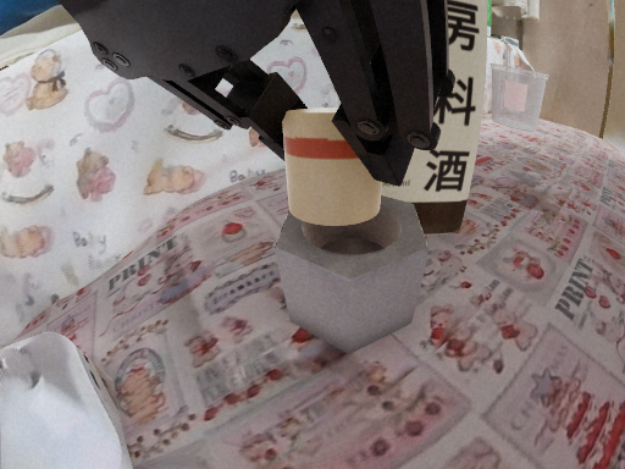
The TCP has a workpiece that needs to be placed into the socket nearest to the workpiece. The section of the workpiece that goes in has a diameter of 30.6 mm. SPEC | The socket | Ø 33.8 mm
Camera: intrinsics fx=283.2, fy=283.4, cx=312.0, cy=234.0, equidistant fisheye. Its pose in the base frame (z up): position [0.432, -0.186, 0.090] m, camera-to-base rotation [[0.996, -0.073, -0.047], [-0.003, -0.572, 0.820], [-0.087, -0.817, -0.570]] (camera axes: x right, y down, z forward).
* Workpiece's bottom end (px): [334, 205]
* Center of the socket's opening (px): [351, 222]
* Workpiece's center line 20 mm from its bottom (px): [333, 145]
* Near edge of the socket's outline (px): [354, 254]
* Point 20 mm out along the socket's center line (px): [350, 167]
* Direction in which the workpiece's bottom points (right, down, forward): [0.03, 0.88, 0.47]
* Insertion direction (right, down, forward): [0.09, 0.82, 0.57]
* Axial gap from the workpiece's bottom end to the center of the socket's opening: 6 mm
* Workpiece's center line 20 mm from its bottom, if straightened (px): [330, 147]
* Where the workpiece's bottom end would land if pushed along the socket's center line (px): [335, 221]
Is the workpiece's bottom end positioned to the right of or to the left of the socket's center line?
Left
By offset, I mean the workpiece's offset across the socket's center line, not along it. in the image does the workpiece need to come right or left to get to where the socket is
right
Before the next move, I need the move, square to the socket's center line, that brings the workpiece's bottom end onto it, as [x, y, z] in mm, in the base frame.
[5.5, -1.6, 0.0]
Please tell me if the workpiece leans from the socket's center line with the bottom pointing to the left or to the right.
Left
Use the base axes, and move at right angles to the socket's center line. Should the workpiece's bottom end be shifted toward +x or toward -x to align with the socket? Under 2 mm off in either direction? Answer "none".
+x
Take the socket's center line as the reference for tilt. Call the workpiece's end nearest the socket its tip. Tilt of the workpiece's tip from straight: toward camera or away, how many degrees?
Toward, 7°
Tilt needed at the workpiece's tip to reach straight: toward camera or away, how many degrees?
Away, 7°
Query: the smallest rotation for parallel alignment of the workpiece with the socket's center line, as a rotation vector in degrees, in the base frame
[7, -3, 0]
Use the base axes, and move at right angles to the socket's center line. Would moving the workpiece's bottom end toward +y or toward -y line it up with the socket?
-y
